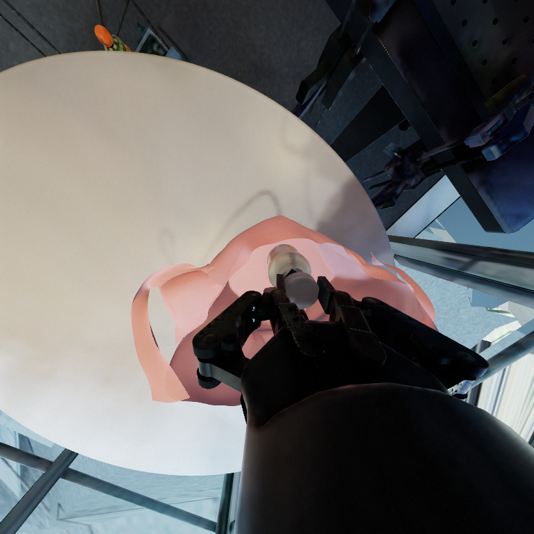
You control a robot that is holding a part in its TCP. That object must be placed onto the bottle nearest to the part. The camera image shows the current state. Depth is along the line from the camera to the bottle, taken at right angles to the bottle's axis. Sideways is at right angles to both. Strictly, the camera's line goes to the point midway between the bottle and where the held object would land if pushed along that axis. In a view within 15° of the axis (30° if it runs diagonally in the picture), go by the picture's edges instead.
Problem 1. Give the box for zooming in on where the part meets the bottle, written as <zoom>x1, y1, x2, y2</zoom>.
<zoom>230, 230, 330, 330</zoom>
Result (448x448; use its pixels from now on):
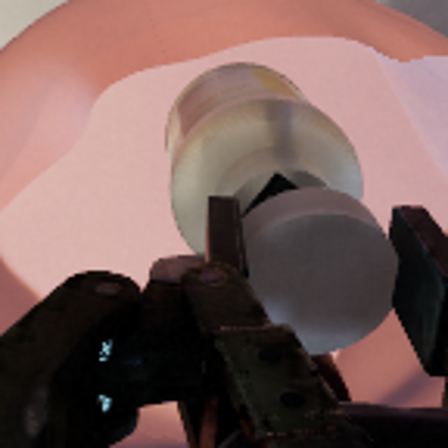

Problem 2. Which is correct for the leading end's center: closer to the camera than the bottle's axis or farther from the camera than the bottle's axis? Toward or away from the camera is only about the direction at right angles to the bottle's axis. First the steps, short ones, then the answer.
Leading end at (305, 259), bottle at (282, 227)
Gap along the axis ≈ 8.3 mm
Pushed straight on, it lands at (298, 245)
Its miss has a component of 23.0 px farther from the camera
Scale that way ≈ 3.62 px/mm
Offset = 23.0 / 3.62 = 6.4 mm
So: Farther

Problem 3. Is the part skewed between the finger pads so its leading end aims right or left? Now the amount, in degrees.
4 deg left
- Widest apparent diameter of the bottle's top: 123 px
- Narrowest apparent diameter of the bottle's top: 111 px
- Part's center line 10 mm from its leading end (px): (314, 282)
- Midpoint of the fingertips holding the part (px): (309, 238)
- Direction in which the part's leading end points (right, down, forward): [-0.03, -0.42, 0.91]
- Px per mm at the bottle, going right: 4.0
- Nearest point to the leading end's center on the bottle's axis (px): (289, 240)
